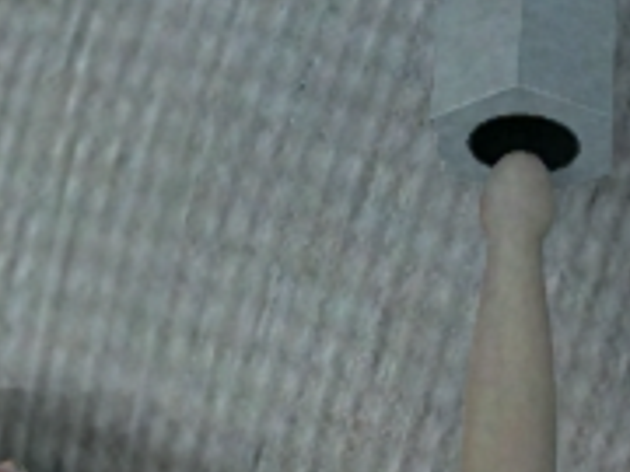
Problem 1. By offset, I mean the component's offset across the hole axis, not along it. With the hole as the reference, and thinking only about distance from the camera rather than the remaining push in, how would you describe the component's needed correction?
Further from the camera
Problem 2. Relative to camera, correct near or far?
Far
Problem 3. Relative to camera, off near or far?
Near
